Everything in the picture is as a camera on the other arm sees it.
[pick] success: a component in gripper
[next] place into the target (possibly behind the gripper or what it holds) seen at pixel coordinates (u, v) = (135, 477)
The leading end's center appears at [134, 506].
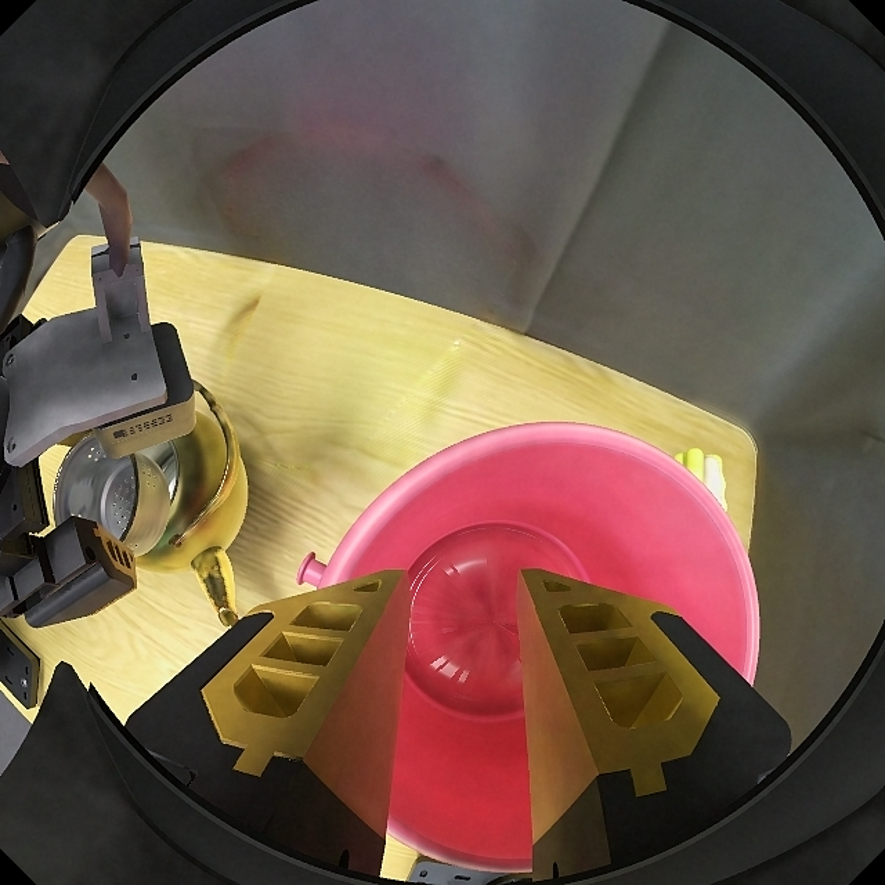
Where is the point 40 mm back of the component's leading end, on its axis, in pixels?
[94, 494]

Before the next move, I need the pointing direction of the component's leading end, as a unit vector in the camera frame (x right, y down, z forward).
[-0.05, 0.28, 0.96]

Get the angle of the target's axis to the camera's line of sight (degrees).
40.1°

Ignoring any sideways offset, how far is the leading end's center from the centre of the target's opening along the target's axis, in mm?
17.2 mm

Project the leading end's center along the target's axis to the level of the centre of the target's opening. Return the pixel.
[149, 509]

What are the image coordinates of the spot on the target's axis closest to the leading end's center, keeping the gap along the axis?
[120, 472]

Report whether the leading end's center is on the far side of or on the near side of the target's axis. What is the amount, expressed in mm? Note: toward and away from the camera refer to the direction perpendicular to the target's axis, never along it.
near side, 19.8 mm

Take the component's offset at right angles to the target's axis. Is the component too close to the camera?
Yes.

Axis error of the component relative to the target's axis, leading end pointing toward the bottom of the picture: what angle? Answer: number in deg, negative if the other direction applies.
0.4

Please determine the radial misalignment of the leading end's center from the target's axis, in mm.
27.0 mm
